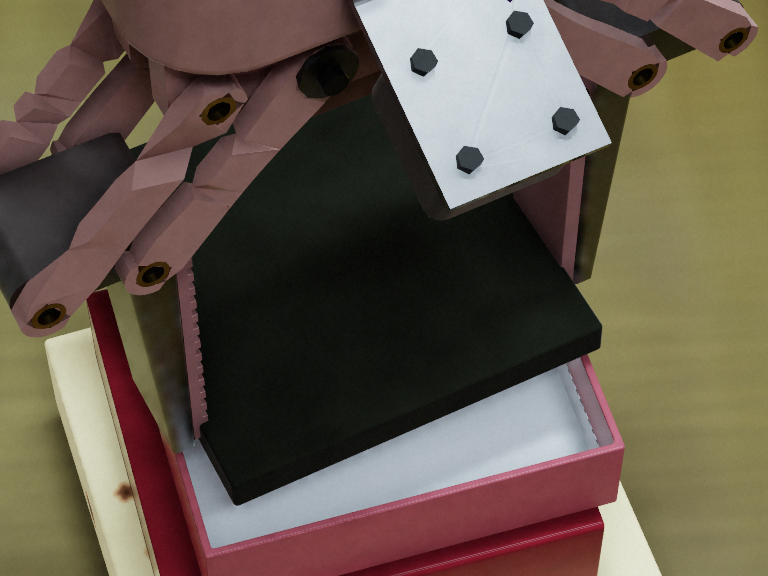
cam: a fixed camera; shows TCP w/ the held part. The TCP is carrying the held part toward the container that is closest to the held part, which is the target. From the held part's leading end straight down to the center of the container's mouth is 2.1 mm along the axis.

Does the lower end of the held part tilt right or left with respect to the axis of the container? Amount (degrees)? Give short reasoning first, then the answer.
Lower end at (328, 271)
10 mm back along its center line: (326, 241)
If it were straight, that would be at (327, 242)
The difference has a component of 0.8 px left
At about 5.21 px/mm, that's 0.8 / 5.21 = 0.2 mm
Its top leans asin(0.2 / 10) = 1° that way, so its lower end points right
Answer: Right, 1°
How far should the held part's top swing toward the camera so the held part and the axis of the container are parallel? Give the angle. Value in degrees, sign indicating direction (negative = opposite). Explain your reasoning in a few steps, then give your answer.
If it were straight, the held part would be seen about 34° from end-on
It's seen about 35° from end-on
Its top leans 35 - 34 = 1° away from the camera, so its lower end points toward the camera
Answer: 1
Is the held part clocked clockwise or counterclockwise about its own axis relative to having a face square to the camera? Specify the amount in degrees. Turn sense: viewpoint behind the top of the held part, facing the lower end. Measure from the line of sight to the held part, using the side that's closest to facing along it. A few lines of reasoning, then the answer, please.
Across its lower end, its midline runs from (147, 346) to (502, 199)
Square to the camera, that would run from (131, 283) to (525, 260)
So it's rolled about 23° counterclockwise
Answer: Counterclockwise, 23°
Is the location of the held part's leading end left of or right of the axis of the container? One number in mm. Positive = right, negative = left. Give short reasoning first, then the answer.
Lower end at (328, 271), container at (354, 318)
Gap along the axis ≈ 2.1 mm
Pushed straight in, it lands at (328, 277)
Its miss has a component of 24.4 px left
Scale that way ≈ 5.13 px/mm
Offset = 24.4 / 5.13 = 4.8 mm
Answer: -4.8
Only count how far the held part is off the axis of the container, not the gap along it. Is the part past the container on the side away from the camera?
Yes
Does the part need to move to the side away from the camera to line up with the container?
No
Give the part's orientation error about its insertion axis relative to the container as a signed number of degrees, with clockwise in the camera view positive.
-10°
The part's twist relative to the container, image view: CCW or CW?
CCW
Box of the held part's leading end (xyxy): [67, 61, 602, 509]
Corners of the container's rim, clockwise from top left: (106, 200), (483, 110), (617, 444), (209, 550)
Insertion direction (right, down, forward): [0.00, 0.56, 0.83]
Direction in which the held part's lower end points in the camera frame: [0.02, 0.57, 0.82]
